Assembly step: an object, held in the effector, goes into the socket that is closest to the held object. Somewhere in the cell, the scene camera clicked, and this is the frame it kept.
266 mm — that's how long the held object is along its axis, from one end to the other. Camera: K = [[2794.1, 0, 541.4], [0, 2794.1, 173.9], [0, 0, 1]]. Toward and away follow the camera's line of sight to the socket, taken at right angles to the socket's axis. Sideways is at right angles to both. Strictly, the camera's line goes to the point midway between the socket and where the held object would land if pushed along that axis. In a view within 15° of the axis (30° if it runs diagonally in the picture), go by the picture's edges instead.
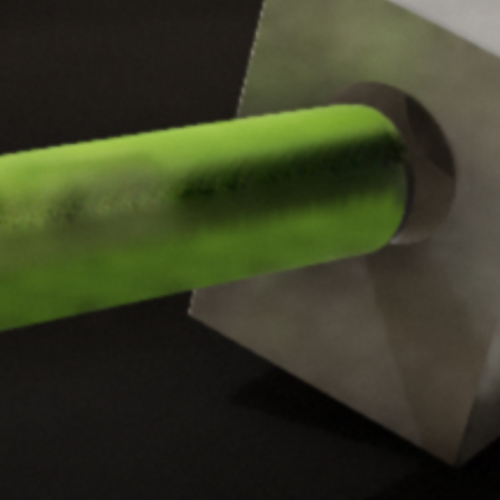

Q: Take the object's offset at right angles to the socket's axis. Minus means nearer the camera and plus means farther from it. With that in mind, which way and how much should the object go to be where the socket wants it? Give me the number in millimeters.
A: -1.5 mm
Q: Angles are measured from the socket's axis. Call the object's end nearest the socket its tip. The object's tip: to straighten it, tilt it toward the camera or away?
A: Away, by 3.8°.
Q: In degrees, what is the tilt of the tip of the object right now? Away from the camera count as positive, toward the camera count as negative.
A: -3.8°
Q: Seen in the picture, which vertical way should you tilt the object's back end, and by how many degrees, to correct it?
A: Down, 13.1°
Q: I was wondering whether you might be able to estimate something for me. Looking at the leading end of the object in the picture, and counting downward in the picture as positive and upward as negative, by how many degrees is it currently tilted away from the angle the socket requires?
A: +13.1°
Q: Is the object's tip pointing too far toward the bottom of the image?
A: Yes
